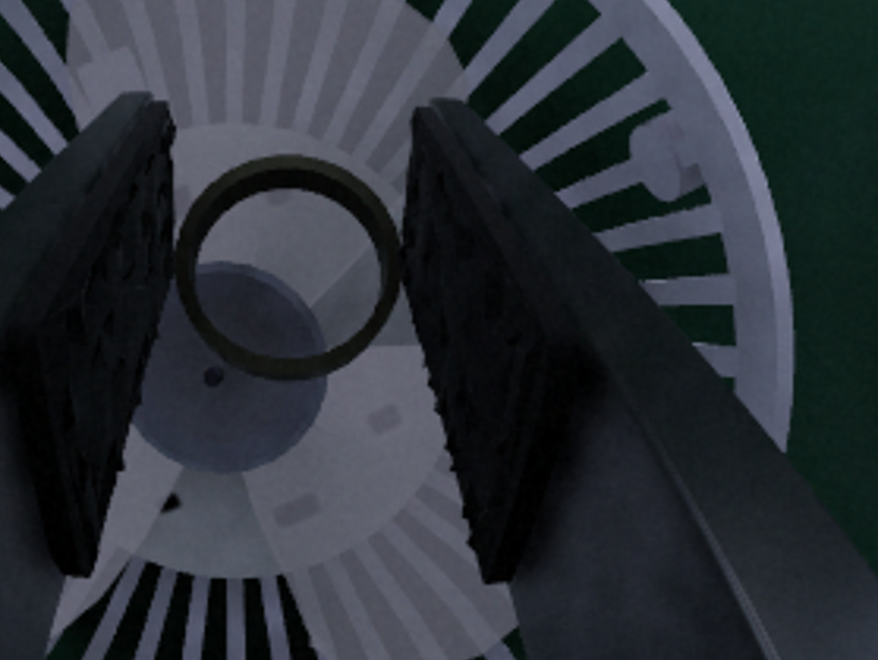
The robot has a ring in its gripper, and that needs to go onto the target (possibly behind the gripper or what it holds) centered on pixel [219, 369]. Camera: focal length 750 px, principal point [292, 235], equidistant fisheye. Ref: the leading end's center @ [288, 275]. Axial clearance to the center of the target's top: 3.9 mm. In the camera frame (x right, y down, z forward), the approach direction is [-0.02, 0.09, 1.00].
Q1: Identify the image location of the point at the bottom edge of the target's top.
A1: [220, 472]
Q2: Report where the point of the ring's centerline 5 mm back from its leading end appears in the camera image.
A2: [288, 265]
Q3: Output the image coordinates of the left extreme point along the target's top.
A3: [116, 367]
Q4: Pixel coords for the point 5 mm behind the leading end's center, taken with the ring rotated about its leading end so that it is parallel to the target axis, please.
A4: [288, 274]
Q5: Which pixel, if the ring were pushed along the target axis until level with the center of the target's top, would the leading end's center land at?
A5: [287, 276]
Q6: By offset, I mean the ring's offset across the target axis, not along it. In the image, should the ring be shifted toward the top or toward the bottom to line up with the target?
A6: Toward the bottom
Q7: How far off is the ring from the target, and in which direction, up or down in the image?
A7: 13.0 mm up
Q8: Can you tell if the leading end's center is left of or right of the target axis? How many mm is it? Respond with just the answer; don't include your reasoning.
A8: right, 9.4 mm
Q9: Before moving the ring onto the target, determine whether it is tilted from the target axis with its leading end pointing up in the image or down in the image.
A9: down
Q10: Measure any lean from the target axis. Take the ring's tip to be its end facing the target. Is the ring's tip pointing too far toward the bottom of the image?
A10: Yes
